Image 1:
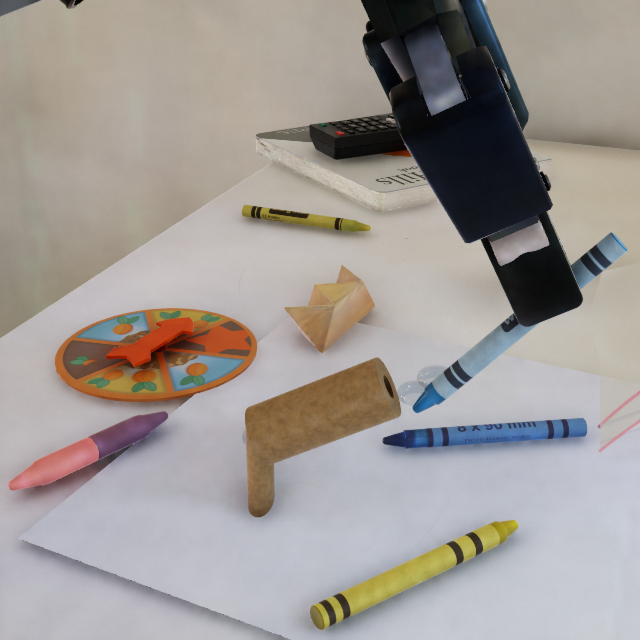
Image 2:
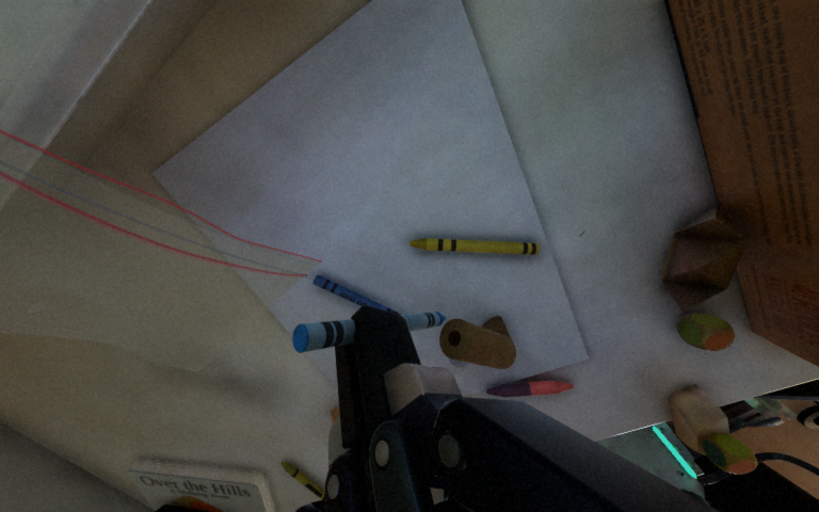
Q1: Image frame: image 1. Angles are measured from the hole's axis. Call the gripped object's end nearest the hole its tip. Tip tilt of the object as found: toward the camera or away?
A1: As found, the tip is tilted 11° away from the camera.
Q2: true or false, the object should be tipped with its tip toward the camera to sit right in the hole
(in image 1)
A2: true
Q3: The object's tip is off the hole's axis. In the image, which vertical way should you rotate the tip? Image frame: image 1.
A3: Up
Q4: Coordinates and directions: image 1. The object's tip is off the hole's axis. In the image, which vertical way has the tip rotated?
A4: Down
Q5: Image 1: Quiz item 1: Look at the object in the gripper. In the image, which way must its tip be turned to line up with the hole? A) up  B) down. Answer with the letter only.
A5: A
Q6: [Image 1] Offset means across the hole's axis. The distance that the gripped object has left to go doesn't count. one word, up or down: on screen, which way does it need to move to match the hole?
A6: up
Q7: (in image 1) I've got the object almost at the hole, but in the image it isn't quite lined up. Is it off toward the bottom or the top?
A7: bottom
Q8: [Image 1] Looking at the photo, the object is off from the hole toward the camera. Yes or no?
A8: No
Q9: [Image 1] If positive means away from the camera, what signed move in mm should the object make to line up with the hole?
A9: -3.4 mm
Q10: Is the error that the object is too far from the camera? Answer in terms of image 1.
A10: Yes
